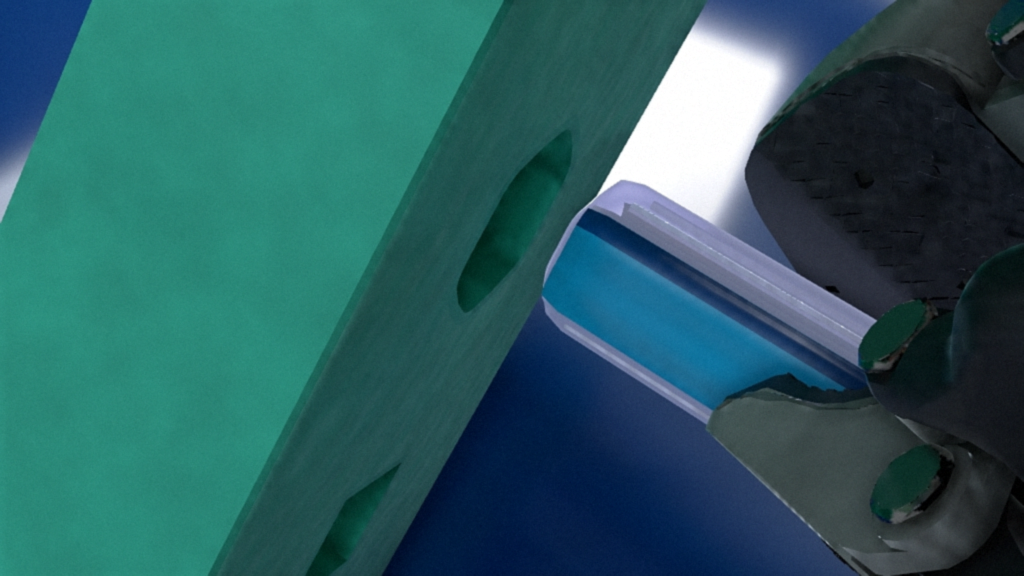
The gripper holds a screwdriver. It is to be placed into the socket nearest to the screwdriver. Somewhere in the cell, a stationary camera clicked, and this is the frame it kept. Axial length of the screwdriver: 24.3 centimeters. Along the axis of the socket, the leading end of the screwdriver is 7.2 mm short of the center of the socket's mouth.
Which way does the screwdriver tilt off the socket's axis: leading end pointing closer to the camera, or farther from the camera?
farther
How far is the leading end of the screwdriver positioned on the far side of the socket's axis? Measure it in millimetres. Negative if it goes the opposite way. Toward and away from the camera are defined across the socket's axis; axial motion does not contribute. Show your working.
Leading end at [573, 240], socket at [516, 222]
Gap along the axis ≈ 7.2 mm
Pushed straight in, it lands at [529, 213]
Its miss has a component of 6.1 px farther from the camera
Scale that way ≈ 1.61 px/mm
Offset = 6.1 / 1.61 = 3.8 mm
Answer: +3.8
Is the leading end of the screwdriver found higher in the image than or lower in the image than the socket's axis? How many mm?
higher, 2.0 mm
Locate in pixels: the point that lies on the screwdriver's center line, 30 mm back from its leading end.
[764, 358]
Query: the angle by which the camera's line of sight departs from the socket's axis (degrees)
77°
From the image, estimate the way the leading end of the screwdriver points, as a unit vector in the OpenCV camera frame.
[-0.81, -0.52, 0.28]
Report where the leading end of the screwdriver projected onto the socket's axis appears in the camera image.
[561, 250]
